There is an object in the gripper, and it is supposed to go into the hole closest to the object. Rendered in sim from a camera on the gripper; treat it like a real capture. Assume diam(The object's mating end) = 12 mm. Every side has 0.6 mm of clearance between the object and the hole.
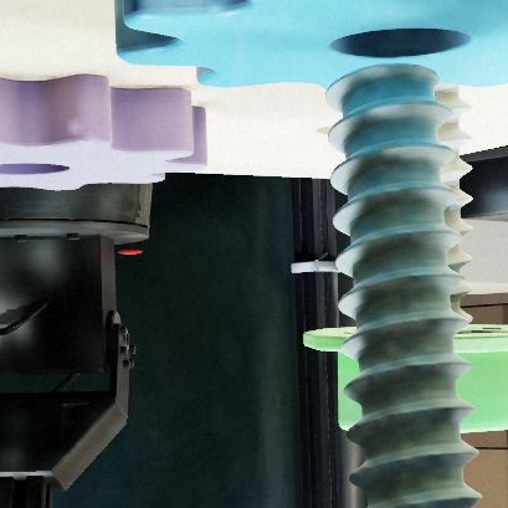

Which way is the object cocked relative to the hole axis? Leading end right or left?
Left
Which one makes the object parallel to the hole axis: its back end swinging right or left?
Left
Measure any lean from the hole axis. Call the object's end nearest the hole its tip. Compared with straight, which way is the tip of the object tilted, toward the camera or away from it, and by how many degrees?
Away from the camera, 11°
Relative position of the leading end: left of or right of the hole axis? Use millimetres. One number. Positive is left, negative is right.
1.8
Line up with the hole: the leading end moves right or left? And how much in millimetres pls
Right, 1.8 mm
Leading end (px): (381, 79)
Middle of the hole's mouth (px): (400, 44)
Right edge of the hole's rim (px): (471, 40)
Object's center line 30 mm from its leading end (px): (403, 393)
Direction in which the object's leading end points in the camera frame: [-0.06, -0.99, 0.16]
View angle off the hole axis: 78°
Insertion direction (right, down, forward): [-0.03, -1.00, -0.04]
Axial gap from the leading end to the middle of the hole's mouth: 3.3 mm
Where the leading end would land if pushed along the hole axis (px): (380, 44)
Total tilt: 12°
